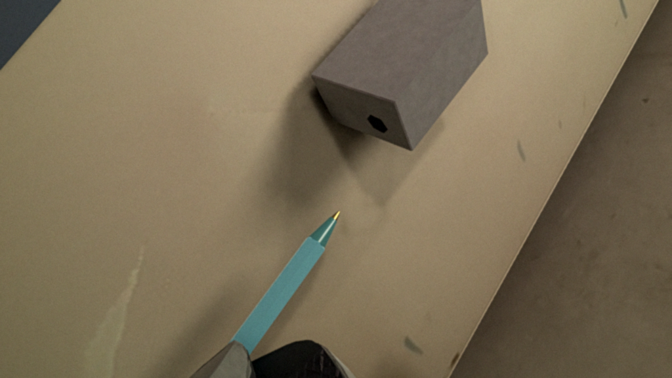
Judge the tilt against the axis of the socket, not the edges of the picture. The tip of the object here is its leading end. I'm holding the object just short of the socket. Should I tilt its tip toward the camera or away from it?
Toward the camera.
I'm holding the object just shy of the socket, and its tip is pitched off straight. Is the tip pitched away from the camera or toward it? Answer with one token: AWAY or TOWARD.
AWAY
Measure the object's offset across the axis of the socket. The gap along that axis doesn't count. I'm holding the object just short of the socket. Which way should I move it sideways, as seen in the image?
Left.
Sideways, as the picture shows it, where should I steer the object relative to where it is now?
Further left
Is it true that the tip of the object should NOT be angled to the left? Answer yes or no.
yes
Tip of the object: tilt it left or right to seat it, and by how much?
Right by 2.2°
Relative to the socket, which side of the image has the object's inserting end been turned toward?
Left
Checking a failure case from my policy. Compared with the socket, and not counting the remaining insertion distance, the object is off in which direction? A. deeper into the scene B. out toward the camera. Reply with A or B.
A
